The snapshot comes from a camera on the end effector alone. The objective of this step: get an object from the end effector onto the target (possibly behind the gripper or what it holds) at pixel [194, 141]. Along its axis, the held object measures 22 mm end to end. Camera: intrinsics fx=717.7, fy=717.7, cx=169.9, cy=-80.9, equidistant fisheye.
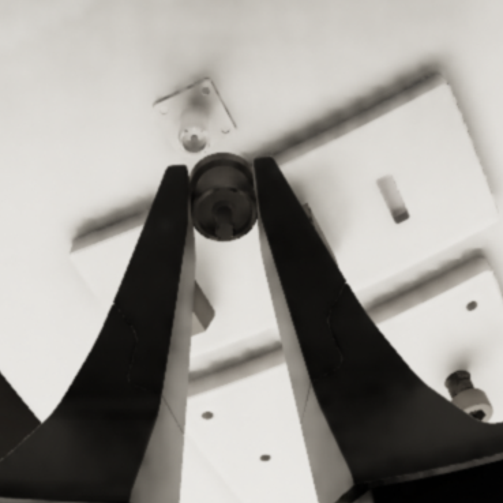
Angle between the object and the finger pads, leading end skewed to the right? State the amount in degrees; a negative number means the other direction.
0

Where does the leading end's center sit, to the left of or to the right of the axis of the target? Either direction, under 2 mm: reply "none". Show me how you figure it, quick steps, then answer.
Leading end at [222, 181], target at [194, 141]
Gap along the axis ≈ 24.6 mm
Pushed straight on, it lands at [219, 138]
Its miss has a component of 25.4 px to the right
Scale that way ≈ 4.0 px/mm
Offset = 25.4 / 4.0 = 6.4 mm
Final answer: right

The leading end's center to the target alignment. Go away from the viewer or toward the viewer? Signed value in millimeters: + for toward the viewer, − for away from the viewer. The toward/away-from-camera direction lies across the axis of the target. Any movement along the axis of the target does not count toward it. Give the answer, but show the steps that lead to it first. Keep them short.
Leading end at [222, 181], target at [194, 141]
Gap along the axis ≈ 24.6 mm
Pushed straight on, it lands at [219, 138]
Its miss has a component of 2.2 px toward the viewer
Scale that way ≈ 3.63 px/mm
Offset = 2.2 / 3.63 = 0.6 mm
Final answer: -0.6

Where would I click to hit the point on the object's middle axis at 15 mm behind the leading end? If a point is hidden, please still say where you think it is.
[224, 214]

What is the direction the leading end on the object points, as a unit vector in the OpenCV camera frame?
[0.04, -0.10, 0.99]

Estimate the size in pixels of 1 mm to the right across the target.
4.0

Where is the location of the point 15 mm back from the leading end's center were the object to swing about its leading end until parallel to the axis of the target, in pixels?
[224, 214]
